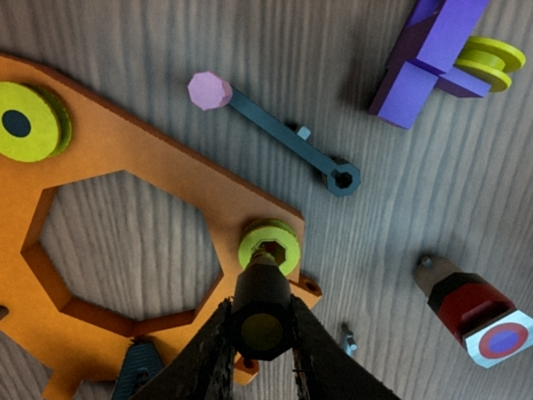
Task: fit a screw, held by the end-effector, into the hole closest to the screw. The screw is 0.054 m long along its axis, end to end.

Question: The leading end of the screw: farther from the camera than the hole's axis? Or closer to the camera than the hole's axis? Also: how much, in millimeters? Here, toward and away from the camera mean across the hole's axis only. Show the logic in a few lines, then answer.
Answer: Leading end at [262, 258], hole at [269, 255]
Gap along the axis ≈ 12.0 mm
Pushed straight in, it lands at [261, 246]
Its miss has a component of 9.4 px closer to the camera
Scale that way ≈ 1.6 px/mm
Offset = 9.4 / 1.6 = 5.9 mm
=> 5.9 mm closer
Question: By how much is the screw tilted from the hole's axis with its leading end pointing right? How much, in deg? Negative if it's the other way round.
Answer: 1
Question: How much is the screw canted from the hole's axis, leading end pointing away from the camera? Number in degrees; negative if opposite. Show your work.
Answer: Leading end at [262, 258]
50 mm back along its center line: [261, 324]
If it were straight, that would be at [267, 344]
The difference has a component of 18.8 px closer to the camera
At about 2.35 px/mm, that's 18.8 / 2.35 = 8.0 mm
Its rear end leans asin(8.0 / 50) = 9° that way, so its leading end points farther from the camera
=> 9
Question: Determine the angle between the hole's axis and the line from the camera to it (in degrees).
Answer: 33
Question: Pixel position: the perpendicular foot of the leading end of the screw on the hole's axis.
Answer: [270, 268]
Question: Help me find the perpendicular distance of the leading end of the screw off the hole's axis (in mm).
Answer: 7.0
